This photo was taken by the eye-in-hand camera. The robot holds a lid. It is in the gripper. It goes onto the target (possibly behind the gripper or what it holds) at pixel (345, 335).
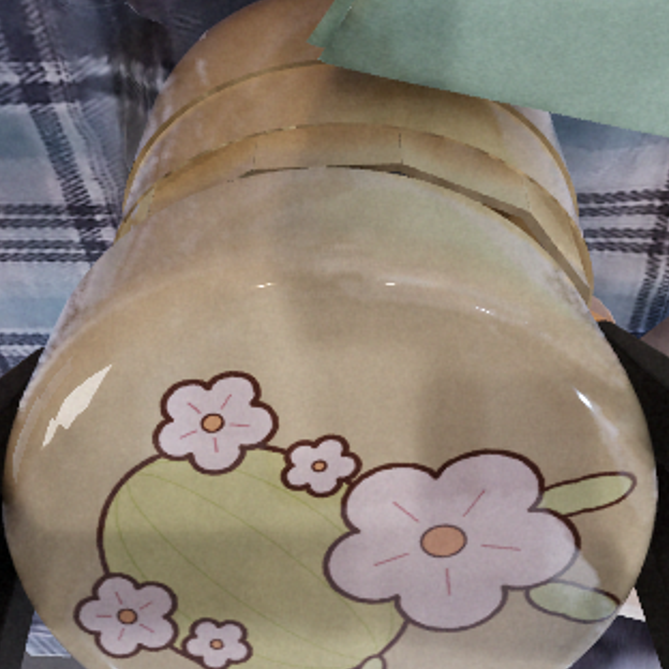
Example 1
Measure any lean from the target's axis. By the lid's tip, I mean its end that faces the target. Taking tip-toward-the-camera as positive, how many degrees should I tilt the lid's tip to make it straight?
17 degrees
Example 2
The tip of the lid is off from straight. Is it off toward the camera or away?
away
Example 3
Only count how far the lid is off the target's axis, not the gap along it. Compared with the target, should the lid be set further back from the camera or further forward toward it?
Further forward
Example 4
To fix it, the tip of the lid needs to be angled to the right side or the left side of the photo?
It needs to be angled to the right side.
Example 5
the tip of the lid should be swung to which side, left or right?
right
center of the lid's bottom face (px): [323, 421]
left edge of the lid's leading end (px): [42, 422]
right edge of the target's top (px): [585, 344]
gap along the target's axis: 12.7 mm
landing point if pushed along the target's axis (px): [325, 339]
